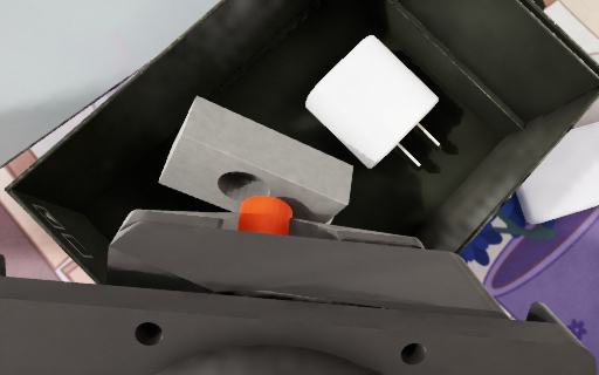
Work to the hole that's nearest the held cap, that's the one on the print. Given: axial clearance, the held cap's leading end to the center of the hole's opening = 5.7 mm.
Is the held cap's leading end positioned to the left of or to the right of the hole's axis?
Right
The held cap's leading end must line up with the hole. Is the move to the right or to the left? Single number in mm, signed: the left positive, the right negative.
10
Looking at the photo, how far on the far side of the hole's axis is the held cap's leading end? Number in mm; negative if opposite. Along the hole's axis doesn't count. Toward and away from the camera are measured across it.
2
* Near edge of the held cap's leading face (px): [270, 196]
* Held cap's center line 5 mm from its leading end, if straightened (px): [263, 222]
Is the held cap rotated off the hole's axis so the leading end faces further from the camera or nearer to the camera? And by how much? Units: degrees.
Further, 1°
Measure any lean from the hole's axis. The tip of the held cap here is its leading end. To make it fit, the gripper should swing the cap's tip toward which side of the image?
Right
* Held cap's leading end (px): [266, 210]
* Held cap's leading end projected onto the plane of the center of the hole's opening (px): [269, 197]
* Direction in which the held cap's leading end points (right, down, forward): [0.10, -0.81, 0.57]
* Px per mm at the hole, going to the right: 2.8
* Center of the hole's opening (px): [243, 188]
